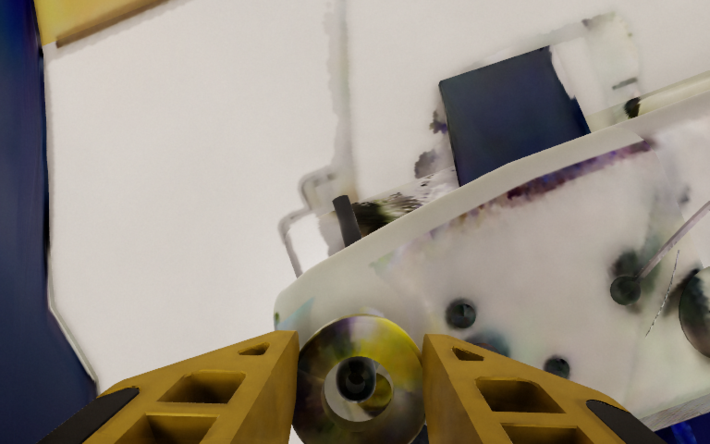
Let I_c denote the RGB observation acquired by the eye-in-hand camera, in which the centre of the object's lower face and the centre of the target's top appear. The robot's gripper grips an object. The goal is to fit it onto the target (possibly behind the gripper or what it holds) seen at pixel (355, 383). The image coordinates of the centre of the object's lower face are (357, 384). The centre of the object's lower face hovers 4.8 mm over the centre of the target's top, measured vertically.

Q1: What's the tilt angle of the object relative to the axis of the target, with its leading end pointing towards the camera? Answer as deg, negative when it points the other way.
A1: 0
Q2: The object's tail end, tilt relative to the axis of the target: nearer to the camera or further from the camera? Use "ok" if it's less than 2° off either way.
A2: ok
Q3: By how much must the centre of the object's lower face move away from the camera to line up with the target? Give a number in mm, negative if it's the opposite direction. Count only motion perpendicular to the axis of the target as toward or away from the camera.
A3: 2
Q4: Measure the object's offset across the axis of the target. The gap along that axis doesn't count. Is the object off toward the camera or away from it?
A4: toward
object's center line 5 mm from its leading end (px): (356, 392)
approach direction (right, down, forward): [0.04, 0.03, 1.00]
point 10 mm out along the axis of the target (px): (354, 399)
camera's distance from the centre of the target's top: 11.0 cm
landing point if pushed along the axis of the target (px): (357, 377)
